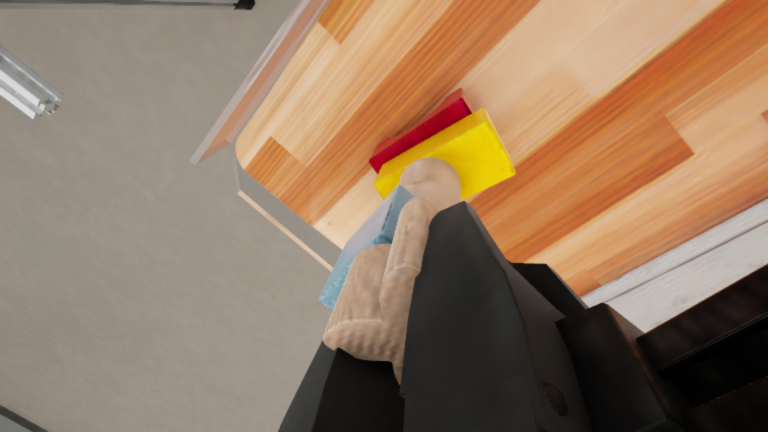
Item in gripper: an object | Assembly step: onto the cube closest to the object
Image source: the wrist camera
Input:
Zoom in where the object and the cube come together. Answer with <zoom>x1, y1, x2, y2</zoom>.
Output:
<zoom>230, 0, 620, 390</zoom>
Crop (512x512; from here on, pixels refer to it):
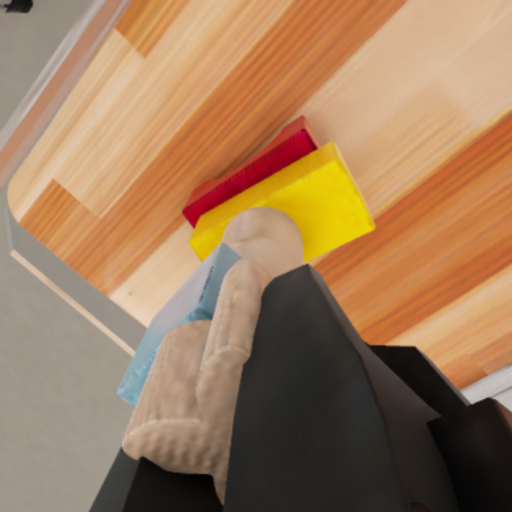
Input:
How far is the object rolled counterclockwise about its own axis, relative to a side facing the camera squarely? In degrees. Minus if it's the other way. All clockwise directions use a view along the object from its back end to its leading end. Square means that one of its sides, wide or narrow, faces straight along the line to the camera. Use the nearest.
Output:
-33
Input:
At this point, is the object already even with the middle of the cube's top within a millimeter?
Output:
yes
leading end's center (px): (254, 342)
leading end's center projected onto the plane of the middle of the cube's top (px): (254, 340)
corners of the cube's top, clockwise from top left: (199, 305), (327, 402), (228, 473), (112, 394)
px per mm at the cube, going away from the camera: 3.8
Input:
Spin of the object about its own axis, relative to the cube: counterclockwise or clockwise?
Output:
counterclockwise
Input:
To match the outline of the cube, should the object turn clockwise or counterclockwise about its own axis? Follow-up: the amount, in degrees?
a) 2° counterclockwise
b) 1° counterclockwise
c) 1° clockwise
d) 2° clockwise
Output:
d
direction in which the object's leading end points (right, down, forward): [0.16, -0.47, 0.87]
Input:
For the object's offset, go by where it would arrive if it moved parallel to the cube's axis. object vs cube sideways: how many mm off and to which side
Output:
5 mm, right
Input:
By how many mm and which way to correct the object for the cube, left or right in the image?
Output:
5 mm left
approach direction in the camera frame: [0.16, -0.49, 0.86]
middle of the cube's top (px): (215, 398)
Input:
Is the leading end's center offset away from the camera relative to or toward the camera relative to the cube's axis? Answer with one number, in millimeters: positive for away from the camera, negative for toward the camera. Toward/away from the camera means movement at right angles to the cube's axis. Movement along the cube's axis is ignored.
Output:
-15
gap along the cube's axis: 1 mm
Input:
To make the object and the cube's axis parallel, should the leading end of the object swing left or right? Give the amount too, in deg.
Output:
0°
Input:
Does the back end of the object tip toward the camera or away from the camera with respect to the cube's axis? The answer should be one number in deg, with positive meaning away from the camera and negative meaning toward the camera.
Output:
-1
